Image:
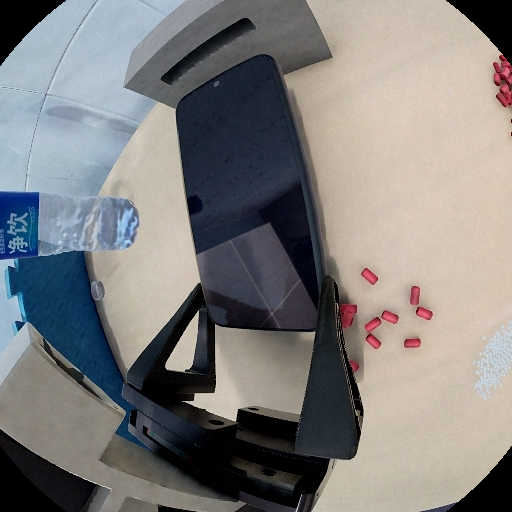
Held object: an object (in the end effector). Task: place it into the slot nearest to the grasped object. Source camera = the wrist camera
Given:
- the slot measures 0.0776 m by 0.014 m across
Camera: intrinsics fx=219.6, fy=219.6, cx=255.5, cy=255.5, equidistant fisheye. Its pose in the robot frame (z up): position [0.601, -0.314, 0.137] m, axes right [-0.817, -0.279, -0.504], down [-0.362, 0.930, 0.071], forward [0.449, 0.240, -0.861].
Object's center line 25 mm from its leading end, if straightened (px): (224, 104)

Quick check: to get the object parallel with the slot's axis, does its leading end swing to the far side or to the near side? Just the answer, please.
Far side

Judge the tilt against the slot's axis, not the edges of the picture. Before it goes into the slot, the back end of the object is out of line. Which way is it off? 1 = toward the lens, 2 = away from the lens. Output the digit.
2

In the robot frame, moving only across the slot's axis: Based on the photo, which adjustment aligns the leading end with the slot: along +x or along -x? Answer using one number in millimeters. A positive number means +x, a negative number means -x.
2.1
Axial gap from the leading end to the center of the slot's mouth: 22.3 mm
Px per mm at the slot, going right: 1.5
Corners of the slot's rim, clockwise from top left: (158, 79), (246, 16), (258, 29), (172, 86)

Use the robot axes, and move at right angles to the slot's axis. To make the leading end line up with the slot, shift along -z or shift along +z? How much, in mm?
13.2 mm +z
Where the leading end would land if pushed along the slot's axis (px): (218, 60)

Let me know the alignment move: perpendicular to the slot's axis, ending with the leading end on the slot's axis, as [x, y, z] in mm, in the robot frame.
[2.1, 1.2, 13.2]

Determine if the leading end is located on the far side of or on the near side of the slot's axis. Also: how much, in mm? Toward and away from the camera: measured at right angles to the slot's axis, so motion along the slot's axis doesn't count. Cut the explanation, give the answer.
9.4 mm to the far side

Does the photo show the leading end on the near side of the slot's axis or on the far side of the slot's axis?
Far side
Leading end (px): (221, 78)

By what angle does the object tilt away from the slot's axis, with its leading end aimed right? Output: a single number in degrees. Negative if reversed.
-1.5

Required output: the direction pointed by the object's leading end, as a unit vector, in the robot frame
[0.45, -0.89, 0.11]
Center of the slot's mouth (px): (203, 52)
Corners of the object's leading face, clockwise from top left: (178, 98), (262, 50), (271, 61), (190, 104)
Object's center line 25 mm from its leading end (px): (226, 106)
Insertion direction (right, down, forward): [-0.16, -0.99, 0.01]
